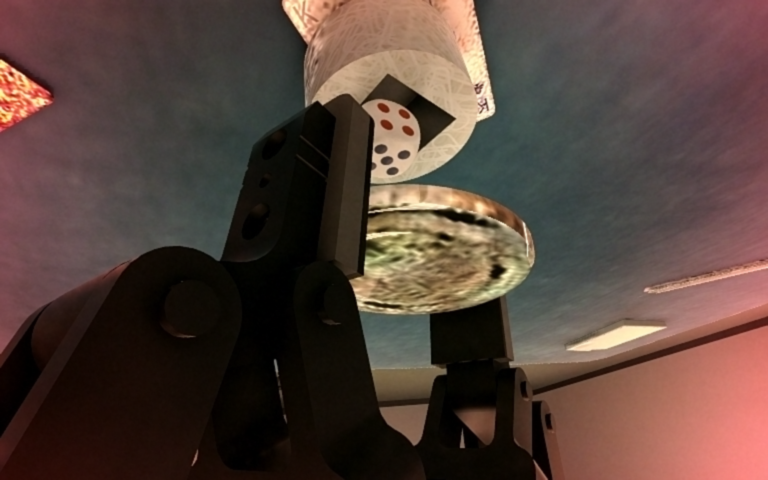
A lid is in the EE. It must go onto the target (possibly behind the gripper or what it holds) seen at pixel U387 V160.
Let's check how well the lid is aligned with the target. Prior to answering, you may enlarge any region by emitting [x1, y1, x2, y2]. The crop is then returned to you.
[180, 0, 560, 380]
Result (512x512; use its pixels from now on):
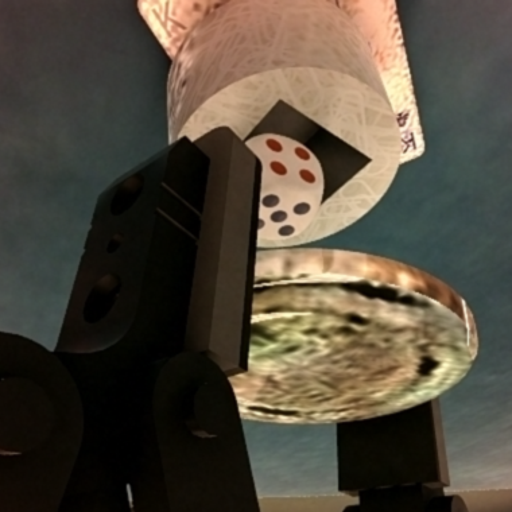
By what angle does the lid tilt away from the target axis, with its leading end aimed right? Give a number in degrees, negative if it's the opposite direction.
9
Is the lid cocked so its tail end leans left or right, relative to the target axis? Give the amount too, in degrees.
left, 9°
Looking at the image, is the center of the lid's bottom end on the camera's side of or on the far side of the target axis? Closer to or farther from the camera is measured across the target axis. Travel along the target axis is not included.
camera's side
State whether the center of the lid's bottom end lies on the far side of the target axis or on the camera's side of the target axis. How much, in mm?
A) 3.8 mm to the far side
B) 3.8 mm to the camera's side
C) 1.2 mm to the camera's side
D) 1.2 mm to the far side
B
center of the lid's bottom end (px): (302, 350)
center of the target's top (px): (279, 216)
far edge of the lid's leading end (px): (312, 408)
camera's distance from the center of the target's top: 12.0 cm
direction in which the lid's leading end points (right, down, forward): [0.03, -0.87, 0.50]
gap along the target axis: 36.0 mm
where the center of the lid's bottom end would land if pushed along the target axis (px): (276, 204)
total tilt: 9°
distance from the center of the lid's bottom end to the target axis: 3.8 mm
